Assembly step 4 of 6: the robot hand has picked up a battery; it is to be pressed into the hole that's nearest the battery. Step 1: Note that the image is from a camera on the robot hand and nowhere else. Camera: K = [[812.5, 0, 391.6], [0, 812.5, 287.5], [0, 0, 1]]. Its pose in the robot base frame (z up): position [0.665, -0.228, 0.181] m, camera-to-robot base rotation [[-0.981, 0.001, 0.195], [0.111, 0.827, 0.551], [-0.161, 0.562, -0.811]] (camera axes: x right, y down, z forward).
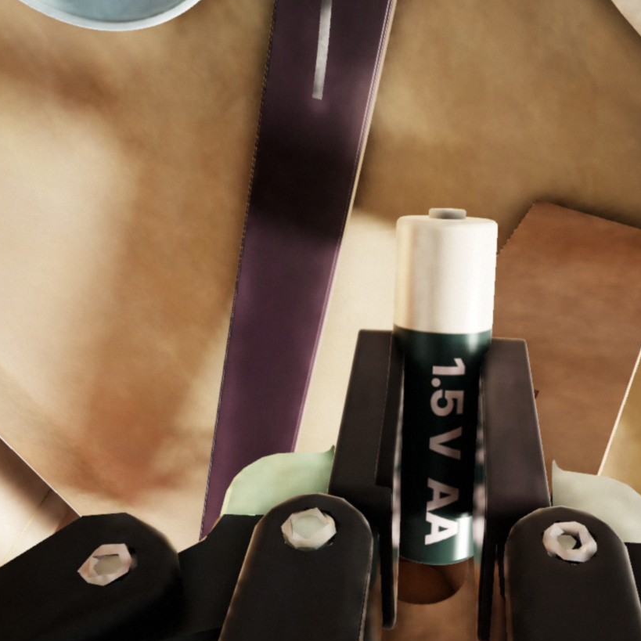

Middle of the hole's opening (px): (418, 558)
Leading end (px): (432, 547)
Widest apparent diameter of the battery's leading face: 95 px
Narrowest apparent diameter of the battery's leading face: 43 px
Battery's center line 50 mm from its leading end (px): (447, 211)
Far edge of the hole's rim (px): (425, 518)
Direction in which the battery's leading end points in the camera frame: [-0.04, 0.99, 0.14]
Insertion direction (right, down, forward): [-0.08, 0.81, 0.58]
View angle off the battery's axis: 64 degrees
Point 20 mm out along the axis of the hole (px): (432, 468)
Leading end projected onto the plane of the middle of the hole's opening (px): (430, 560)
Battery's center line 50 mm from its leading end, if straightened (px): (481, 271)

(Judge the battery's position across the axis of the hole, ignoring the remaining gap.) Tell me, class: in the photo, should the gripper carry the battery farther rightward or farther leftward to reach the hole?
It should carry it farther leftward.

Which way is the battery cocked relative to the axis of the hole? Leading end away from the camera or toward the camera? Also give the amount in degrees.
Toward, 26 degrees

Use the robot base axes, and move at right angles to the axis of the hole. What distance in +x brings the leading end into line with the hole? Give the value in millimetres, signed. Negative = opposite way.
1.8

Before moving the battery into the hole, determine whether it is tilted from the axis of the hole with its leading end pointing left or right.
Right

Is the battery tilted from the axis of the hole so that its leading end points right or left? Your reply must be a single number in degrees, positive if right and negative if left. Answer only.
7

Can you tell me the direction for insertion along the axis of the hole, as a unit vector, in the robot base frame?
[0.19, 0.98, 0.00]

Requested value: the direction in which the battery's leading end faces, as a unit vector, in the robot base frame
[0.06, 0.89, 0.44]
